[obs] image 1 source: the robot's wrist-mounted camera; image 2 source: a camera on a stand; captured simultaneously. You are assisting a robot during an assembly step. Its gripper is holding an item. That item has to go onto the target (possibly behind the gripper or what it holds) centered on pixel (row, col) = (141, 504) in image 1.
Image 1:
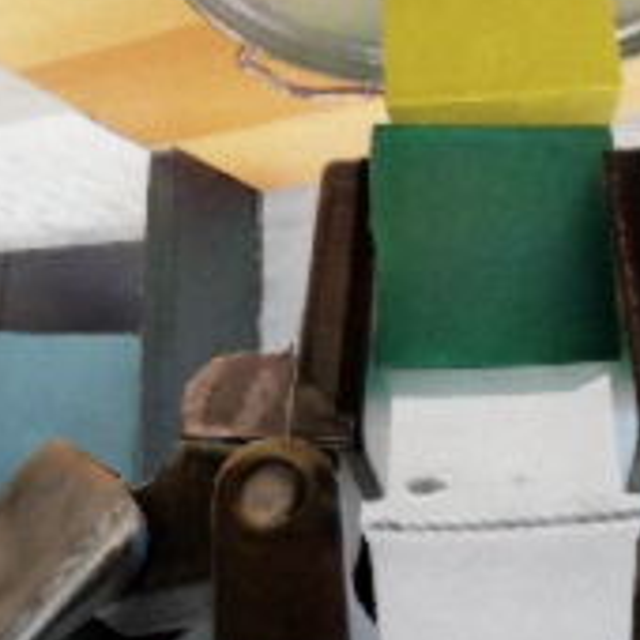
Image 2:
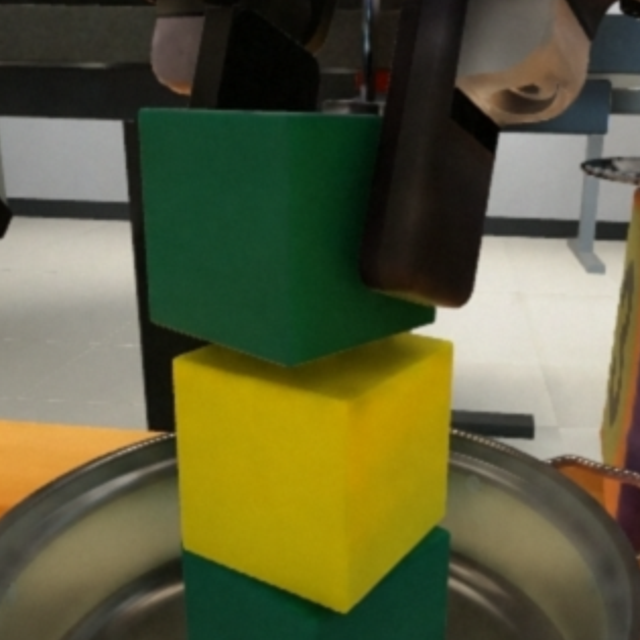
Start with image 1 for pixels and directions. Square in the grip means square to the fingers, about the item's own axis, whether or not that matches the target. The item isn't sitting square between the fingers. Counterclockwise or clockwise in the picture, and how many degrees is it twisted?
Clockwise, 11°
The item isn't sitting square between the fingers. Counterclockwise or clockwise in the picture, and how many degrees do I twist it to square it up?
Counterclockwise, 11°
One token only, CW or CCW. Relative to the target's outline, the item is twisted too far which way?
CW
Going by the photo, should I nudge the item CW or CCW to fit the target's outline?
Nudge it 10° CCW.
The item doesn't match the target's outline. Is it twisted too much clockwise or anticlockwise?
clockwise
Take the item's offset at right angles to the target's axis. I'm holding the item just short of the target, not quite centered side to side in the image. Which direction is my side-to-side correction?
Rightward.
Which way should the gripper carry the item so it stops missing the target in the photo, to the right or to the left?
It should carry it to the right.
